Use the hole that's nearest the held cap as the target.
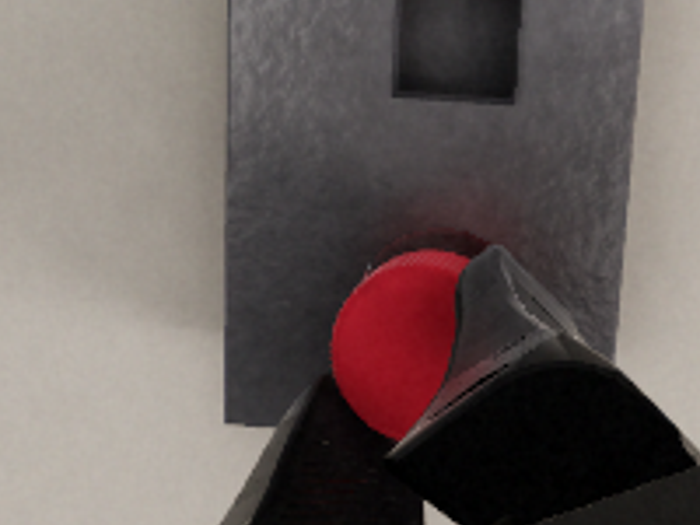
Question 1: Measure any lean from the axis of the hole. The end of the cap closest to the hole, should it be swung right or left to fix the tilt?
It should be swung left.
